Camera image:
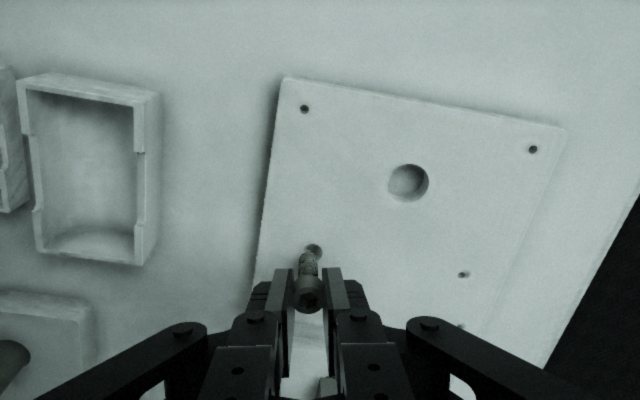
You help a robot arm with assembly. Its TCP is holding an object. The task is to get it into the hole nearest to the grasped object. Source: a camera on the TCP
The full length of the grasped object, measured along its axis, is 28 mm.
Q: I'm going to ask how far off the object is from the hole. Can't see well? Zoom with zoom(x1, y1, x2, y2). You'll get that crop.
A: zoom(250, 230, 350, 330)
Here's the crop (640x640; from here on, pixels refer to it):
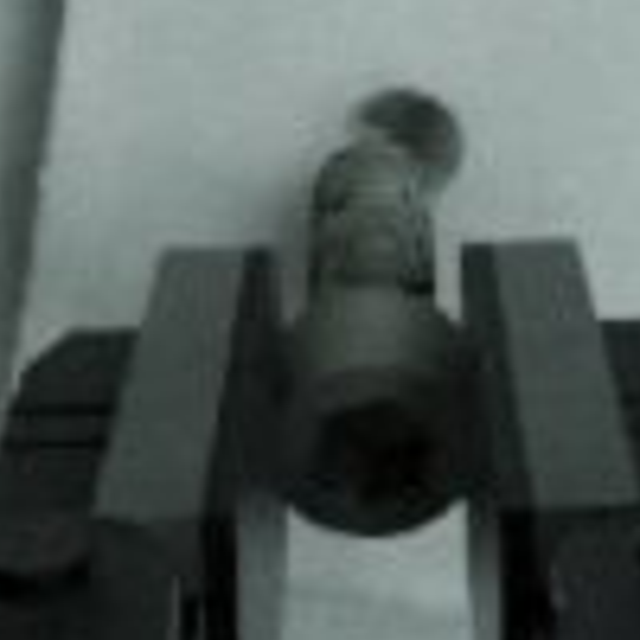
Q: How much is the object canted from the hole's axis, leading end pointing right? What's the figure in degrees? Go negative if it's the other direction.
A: -0.1
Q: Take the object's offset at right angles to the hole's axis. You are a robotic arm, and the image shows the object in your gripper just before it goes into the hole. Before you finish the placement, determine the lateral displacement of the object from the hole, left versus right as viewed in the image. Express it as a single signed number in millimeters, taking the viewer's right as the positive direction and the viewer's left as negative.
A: -1.8 mm
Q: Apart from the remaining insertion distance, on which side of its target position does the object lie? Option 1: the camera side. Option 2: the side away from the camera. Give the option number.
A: 2
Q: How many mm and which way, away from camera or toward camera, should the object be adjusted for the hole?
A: 1.8 mm toward the camera.
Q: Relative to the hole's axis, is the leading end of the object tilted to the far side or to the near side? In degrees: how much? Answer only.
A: 1.2° to the far side
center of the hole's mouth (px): [398, 148]
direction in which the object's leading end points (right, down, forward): [-0.03, -0.40, 0.92]
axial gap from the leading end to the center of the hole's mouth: 2.6 mm
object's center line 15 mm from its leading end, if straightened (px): [372, 327]
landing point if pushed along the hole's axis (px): [372, 171]
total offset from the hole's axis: 2.5 mm
